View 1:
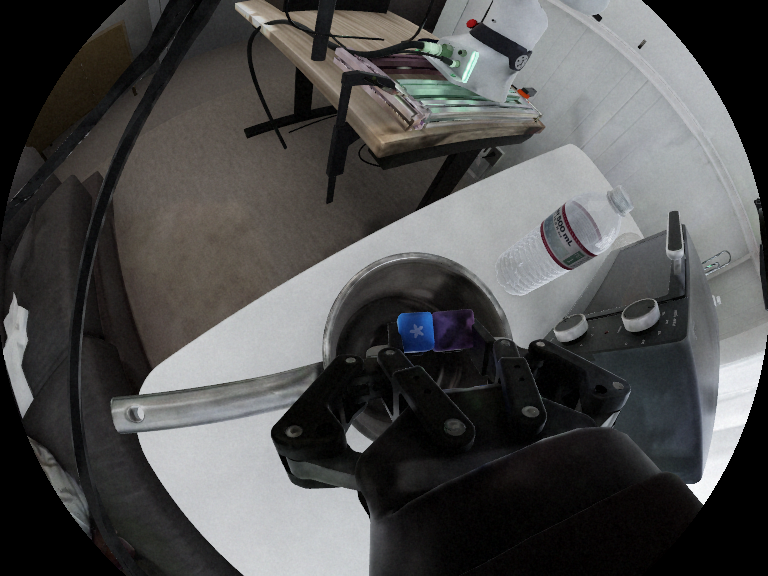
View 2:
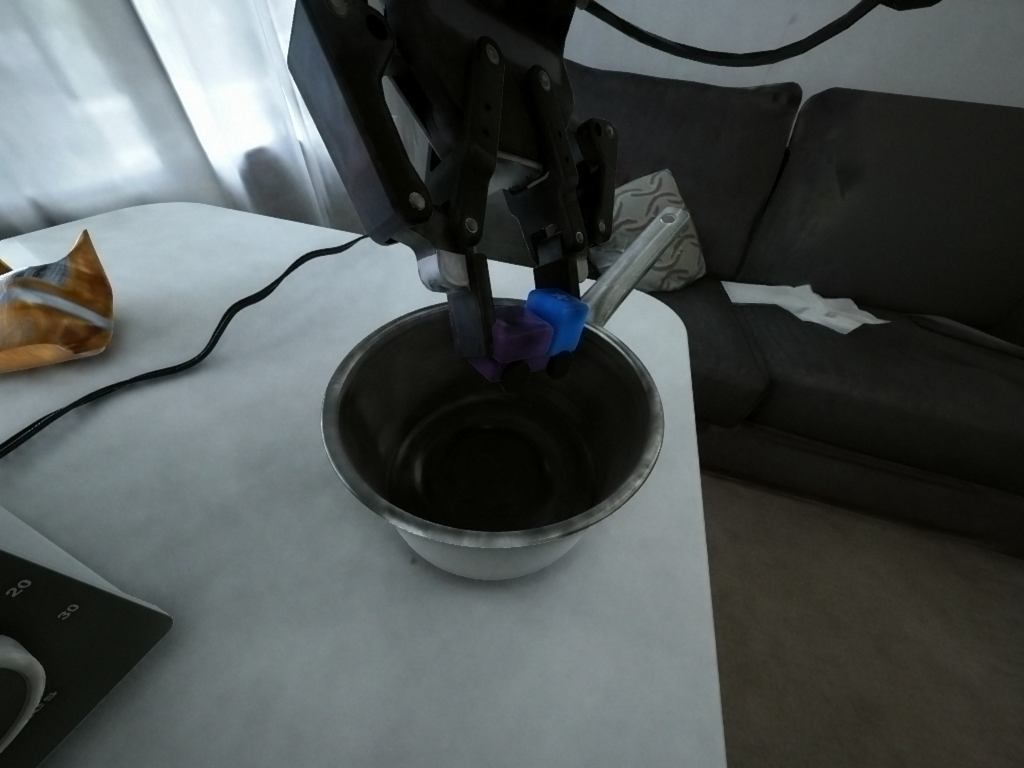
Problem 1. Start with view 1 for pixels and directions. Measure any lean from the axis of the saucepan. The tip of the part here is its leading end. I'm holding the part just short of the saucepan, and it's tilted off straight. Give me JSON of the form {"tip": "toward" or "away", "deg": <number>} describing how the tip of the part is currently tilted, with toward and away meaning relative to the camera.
{"tip": "away", "deg": 14}

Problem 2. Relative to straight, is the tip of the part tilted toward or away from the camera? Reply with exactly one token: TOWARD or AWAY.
AWAY

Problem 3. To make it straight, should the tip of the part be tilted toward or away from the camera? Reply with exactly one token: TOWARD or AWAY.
TOWARD

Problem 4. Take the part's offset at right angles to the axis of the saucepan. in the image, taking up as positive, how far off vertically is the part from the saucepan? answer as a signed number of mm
+9.9 mm

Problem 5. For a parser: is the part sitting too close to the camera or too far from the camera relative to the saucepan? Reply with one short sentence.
It is too close to the camera.

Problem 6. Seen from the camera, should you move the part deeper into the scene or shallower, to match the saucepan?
Deeper

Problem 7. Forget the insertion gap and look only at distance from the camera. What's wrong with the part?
Too close to the camera.
